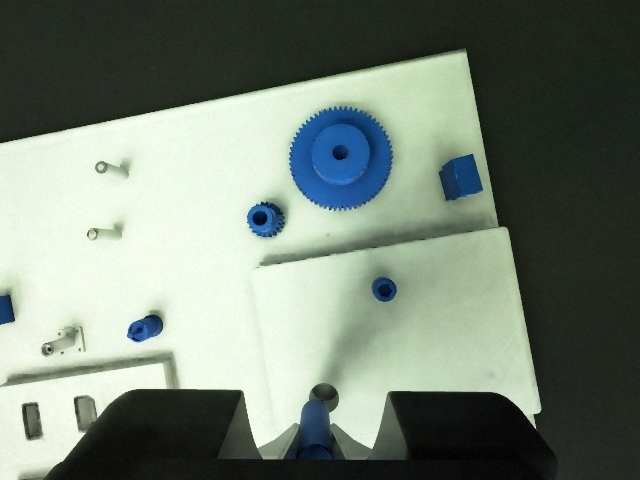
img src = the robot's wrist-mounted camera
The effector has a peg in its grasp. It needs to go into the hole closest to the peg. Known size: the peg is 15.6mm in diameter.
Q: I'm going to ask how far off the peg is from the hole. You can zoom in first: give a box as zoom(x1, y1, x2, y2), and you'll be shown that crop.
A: zoom(250, 300, 420, 470)
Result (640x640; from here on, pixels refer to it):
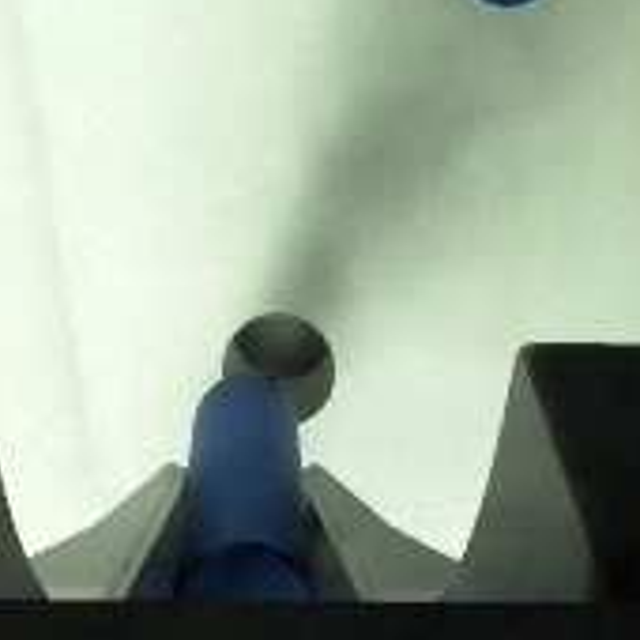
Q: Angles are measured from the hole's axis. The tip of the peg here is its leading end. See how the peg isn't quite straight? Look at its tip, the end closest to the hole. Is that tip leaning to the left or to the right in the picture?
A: Left
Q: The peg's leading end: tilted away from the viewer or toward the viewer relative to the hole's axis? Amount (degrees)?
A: Away, 9°
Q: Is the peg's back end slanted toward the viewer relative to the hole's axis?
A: Yes
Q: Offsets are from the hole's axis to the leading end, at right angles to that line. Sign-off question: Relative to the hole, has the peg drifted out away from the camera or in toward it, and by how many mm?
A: Out away from the camera, 5.8 mm
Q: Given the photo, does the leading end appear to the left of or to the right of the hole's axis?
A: Left
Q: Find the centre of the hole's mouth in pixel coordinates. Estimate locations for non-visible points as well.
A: (278, 370)
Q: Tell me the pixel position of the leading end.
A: (245, 429)
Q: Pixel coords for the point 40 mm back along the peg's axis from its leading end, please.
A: (243, 577)
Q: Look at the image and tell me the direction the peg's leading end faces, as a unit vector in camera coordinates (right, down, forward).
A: [-0.01, 0.17, 0.99]
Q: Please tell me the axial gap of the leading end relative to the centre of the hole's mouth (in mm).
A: 6.9 mm
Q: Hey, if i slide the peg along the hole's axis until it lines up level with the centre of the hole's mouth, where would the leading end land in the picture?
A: (248, 403)
